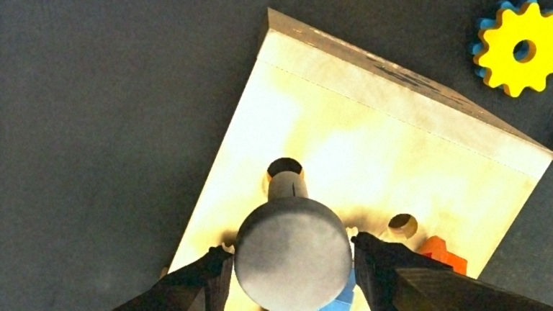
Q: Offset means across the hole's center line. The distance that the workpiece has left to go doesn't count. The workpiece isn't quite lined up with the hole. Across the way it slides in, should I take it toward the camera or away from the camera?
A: away
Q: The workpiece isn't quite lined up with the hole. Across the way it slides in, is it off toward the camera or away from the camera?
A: toward
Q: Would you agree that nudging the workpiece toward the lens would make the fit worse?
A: Yes
